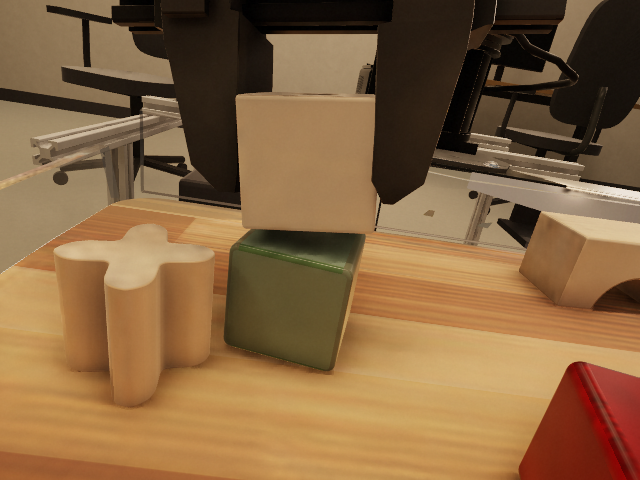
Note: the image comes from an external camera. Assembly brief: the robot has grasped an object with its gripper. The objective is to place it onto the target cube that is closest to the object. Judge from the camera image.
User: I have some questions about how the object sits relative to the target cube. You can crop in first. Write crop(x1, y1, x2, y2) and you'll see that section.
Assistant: crop(160, 50, 410, 300)
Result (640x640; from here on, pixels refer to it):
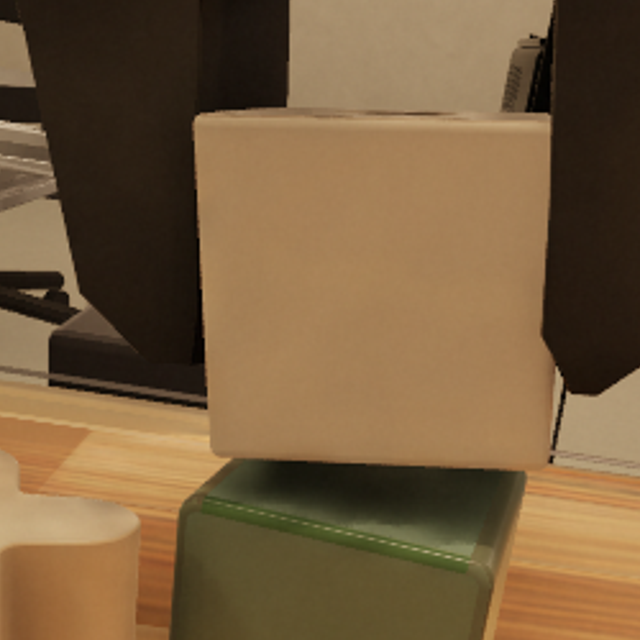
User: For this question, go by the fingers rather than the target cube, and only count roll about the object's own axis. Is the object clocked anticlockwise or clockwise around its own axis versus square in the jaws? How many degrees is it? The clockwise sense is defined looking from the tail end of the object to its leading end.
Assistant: Anticlockwise, 7°
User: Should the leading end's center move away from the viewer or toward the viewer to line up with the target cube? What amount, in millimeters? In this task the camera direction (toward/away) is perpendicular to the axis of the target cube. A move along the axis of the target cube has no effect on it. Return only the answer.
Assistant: Toward, 3.2 mm
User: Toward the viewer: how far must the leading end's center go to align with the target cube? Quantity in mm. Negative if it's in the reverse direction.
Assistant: 3.2
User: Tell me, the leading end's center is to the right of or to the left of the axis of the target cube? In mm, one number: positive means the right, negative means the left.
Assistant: 1.0
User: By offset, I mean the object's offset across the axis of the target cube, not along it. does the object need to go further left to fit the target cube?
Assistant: yes
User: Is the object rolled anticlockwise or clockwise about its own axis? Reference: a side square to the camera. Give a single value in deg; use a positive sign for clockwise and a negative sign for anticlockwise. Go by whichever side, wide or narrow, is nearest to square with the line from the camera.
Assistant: 5
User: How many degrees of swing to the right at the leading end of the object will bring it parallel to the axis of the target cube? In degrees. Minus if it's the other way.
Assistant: -8
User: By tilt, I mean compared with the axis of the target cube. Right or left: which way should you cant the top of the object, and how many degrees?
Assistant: Right, 8 degrees
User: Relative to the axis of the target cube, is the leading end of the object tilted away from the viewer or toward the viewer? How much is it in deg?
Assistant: Toward, 1°
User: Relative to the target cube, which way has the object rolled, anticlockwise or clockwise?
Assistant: Anticlockwise
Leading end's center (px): [391, 418]
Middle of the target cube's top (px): [372, 474]
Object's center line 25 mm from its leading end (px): [394, 160]
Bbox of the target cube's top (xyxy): [177, 405, 529, 568]
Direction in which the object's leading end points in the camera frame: [-0.02, 0.93, 0.36]
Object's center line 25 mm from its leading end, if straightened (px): [430, 163]
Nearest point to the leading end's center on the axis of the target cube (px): [379, 426]
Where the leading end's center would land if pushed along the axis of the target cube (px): [384, 464]
